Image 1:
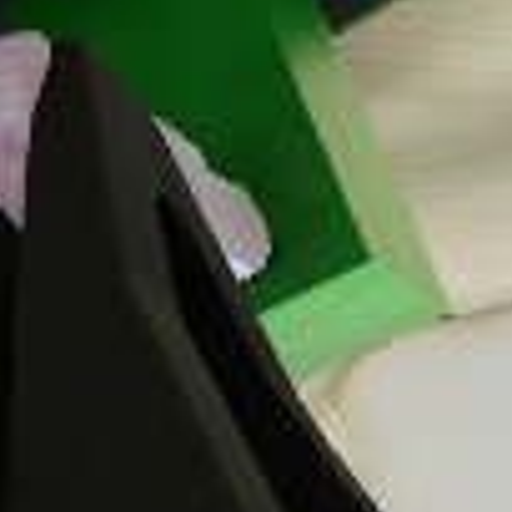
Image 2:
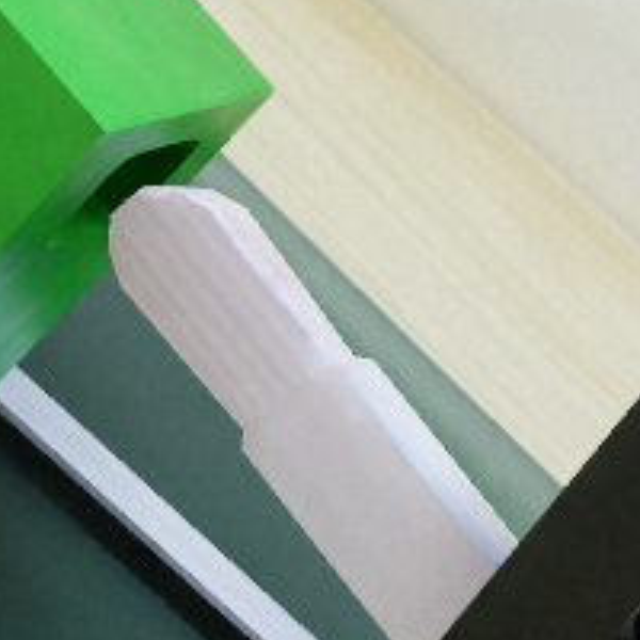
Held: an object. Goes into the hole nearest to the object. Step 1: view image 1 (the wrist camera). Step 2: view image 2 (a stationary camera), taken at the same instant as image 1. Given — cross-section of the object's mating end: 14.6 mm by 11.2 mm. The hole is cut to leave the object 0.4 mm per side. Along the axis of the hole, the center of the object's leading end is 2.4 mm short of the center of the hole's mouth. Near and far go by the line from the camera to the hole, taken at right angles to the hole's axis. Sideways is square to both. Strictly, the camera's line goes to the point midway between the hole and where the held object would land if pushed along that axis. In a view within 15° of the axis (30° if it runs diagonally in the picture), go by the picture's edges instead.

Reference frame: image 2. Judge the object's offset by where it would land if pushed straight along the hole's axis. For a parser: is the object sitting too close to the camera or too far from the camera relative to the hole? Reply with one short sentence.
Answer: It is too close to the camera.
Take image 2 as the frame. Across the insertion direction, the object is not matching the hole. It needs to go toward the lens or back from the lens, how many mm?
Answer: Back from the lens, 2 mm.
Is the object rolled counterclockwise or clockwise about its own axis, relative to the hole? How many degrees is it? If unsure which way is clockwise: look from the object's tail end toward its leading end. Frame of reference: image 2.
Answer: Clockwise, 13°
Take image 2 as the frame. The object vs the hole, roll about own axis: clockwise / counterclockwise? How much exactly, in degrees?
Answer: Clockwise, 13°
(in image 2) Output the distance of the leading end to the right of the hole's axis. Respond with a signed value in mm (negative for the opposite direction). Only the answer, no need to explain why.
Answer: 1
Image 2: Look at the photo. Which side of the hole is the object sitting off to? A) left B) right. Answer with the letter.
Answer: B
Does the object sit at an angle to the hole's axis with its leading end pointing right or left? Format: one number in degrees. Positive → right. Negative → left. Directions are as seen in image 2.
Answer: 3
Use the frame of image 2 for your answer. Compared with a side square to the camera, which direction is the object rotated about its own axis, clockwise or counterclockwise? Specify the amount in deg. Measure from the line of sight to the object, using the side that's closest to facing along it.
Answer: Counterclockwise, 13°
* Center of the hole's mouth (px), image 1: [211, 245]
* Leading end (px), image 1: [218, 251]
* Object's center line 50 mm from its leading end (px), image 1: [22, 135]
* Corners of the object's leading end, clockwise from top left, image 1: [165, 234], [265, 209], [274, 268], [172, 292]
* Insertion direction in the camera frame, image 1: [0.34, 0.20, 0.92]
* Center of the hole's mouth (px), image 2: [124, 193]
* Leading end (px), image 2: [149, 202]
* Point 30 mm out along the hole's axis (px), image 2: [360, 466]
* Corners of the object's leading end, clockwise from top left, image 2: [91, 229], [159, 171], [205, 176], [141, 231]
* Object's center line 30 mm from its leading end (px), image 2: [375, 489]
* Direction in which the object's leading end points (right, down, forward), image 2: [-0.61, -0.78, 0.12]
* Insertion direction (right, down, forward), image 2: [-0.65, -0.75, 0.13]
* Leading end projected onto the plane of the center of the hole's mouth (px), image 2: [130, 180]
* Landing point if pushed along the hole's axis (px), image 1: [225, 254]
